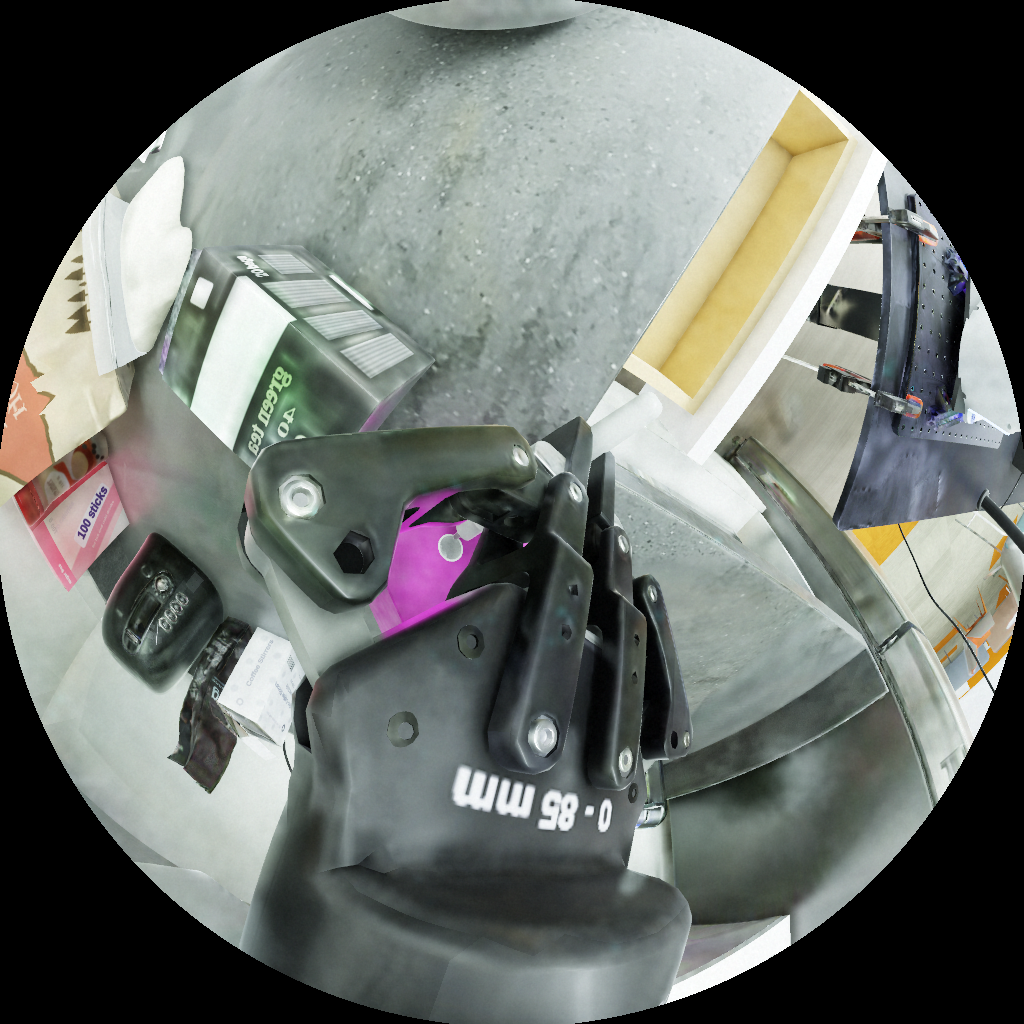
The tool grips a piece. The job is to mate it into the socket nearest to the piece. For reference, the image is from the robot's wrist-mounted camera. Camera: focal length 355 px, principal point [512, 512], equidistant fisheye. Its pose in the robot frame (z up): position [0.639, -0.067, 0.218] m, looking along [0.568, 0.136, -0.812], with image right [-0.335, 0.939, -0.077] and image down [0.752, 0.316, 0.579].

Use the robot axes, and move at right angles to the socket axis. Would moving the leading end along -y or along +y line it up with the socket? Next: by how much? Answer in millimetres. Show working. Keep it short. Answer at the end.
Move down in the image ≈ 3.2 mm, along [0.52, 0.70, 0.49]
Move farther from the camera ≈ -2.5 mm, along [-0.07, 0.60, -0.79]
y: 3.2 × 0.7 + -2.5 × 0.6 = 0.7 mm
=> 0.7 mm +y
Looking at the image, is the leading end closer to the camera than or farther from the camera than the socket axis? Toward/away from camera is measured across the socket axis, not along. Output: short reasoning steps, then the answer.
Leading end at [454, 538], socket at [450, 547]
Gap along the axis ≈ 2.2 mm
Pushed straight in, it lands at [451, 539]
Its miss has a component of 4.6 px farther from the camera
Scale that way ≈ 1.85 px/mm
Offset = 4.6 / 1.85 = 2.5 mm
=> Farther
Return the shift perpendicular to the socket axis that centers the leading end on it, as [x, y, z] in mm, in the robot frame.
[1.8, 0.7, 3.5]
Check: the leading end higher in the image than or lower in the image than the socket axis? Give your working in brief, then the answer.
Leading end at [454, 538], socket at [450, 547]
Gap along the axis ≈ 2.2 mm
Pushed straight in, it lands at [451, 539]
Its miss has a component of 7.1 px up in the image
Scale that way ≈ 2.21 px/mm
Offset = 7.1 / 2.21 = 3.2 mm
=> Higher
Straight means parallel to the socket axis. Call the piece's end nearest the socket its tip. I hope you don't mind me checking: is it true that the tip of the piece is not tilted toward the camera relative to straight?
No
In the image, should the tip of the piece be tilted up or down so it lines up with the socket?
up
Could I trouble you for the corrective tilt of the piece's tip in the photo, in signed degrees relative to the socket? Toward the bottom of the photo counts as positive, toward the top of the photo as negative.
-6°
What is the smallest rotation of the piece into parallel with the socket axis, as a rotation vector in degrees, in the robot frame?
[9, 16, 4]
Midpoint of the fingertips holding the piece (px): [577, 447]
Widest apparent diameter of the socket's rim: 25 px
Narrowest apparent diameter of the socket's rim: 21 px
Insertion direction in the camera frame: [-0.62, 0.31, 0.73]
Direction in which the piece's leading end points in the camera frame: [-0.73, 0.48, 0.48]
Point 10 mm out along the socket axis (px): [461, 542]
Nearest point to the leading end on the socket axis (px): [453, 546]
